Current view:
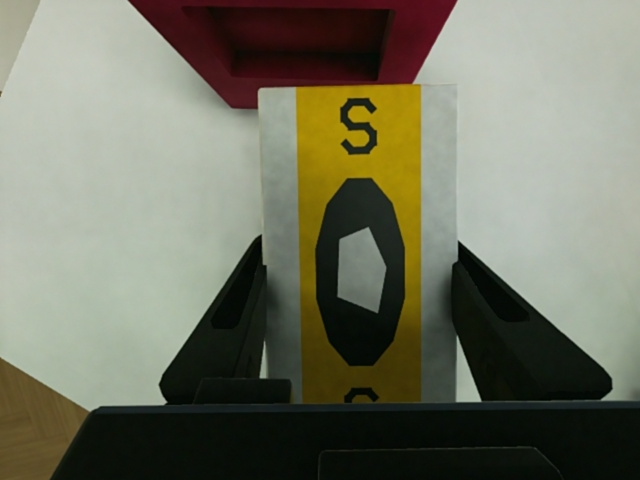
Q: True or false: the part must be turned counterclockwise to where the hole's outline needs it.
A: True

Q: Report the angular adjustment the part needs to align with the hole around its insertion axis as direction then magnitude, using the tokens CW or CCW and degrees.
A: CCW 3

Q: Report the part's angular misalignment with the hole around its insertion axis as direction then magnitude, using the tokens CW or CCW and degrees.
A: CW 3

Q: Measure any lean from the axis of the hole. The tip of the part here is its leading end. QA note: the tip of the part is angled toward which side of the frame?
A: Left

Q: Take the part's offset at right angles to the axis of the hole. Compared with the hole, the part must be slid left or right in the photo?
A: Left

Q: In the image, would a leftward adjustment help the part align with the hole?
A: Yes

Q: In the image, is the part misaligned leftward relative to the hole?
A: No
